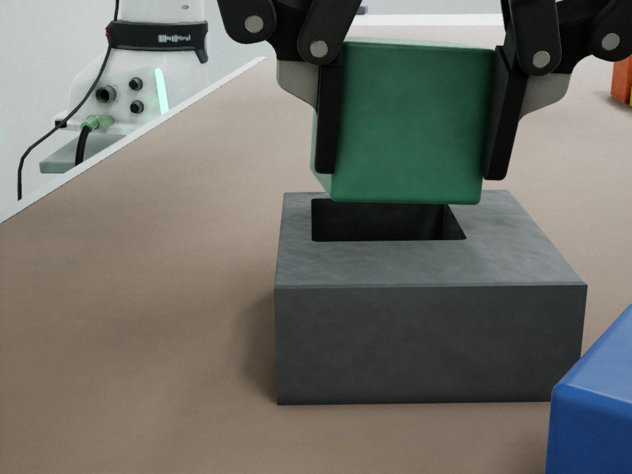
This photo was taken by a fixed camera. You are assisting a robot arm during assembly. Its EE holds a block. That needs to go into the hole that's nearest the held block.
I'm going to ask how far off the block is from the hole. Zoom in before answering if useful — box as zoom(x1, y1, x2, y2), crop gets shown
zoom(230, 0, 590, 360)
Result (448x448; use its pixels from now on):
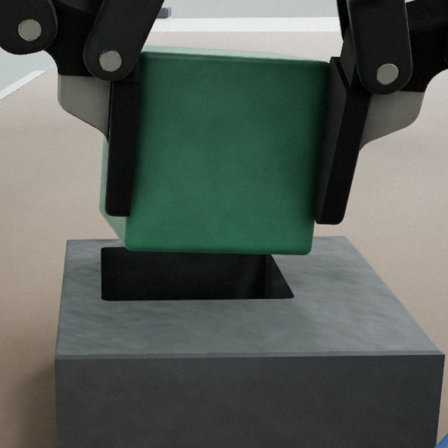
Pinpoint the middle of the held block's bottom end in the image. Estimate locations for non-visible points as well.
[198, 234]
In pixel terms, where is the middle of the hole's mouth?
[190, 270]
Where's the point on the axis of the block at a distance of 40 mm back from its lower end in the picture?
[210, 88]
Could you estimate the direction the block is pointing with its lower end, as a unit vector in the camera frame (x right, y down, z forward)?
[-0.06, 0.96, 0.26]
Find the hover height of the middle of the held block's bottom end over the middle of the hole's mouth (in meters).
0.0105 m
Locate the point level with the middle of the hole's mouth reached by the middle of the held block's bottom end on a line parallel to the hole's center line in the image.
[197, 270]
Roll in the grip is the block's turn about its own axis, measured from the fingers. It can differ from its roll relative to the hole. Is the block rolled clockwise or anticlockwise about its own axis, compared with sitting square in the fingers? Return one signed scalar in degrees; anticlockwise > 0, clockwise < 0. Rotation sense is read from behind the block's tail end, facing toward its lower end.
+7.4
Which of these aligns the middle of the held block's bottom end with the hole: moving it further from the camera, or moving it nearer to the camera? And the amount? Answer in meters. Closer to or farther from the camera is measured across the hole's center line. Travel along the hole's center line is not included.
Nearer, 0.0006 m
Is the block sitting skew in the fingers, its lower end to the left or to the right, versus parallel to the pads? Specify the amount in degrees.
Left, 0.4°
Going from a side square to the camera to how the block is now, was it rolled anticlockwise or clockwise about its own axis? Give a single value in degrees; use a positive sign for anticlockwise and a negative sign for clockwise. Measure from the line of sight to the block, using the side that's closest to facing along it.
+14.4
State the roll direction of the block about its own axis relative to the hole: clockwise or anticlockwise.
Anticlockwise
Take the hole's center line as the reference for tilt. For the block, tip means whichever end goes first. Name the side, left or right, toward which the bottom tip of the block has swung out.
left
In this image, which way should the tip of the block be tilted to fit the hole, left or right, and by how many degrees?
Right, 3.7 degrees
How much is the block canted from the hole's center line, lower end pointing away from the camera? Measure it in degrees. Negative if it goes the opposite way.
-3.7
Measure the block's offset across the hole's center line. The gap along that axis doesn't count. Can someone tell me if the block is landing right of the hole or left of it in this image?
It's landing right of it.
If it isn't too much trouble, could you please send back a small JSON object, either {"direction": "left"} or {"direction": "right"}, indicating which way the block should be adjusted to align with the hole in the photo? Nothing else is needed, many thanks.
{"direction": "left"}
